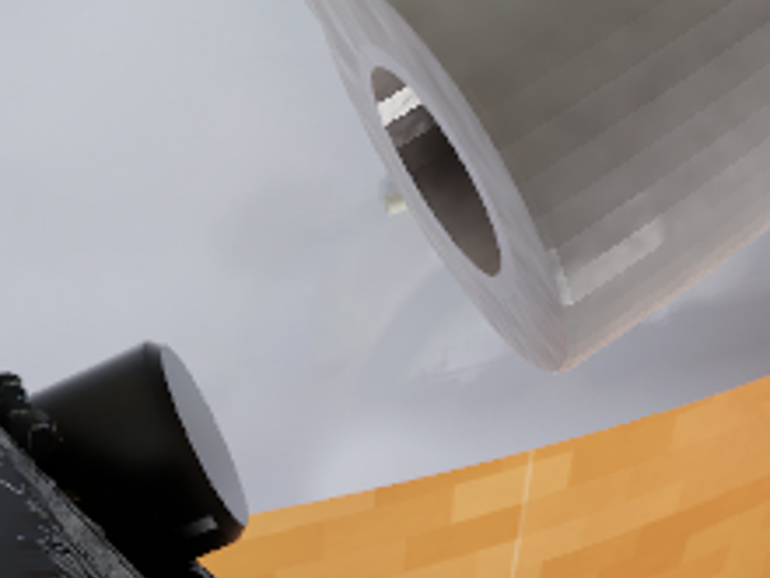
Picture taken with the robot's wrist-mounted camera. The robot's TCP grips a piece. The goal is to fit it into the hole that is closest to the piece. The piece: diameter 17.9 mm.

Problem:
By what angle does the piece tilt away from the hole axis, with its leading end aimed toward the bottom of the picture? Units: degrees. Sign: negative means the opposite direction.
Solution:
4
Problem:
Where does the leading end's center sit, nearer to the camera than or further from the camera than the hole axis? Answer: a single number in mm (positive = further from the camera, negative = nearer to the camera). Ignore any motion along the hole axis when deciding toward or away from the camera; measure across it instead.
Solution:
-1
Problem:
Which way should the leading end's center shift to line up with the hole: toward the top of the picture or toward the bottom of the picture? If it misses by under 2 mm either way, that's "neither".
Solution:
up
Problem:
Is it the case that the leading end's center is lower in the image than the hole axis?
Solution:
yes
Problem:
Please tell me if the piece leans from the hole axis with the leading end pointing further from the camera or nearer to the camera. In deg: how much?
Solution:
nearer, 3°
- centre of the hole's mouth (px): (434, 172)
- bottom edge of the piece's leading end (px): (253, 533)
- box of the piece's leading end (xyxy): [155, 333, 254, 536]
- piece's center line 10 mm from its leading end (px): (96, 482)
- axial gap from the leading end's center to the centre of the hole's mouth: 27 mm
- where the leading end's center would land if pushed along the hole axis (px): (492, 266)
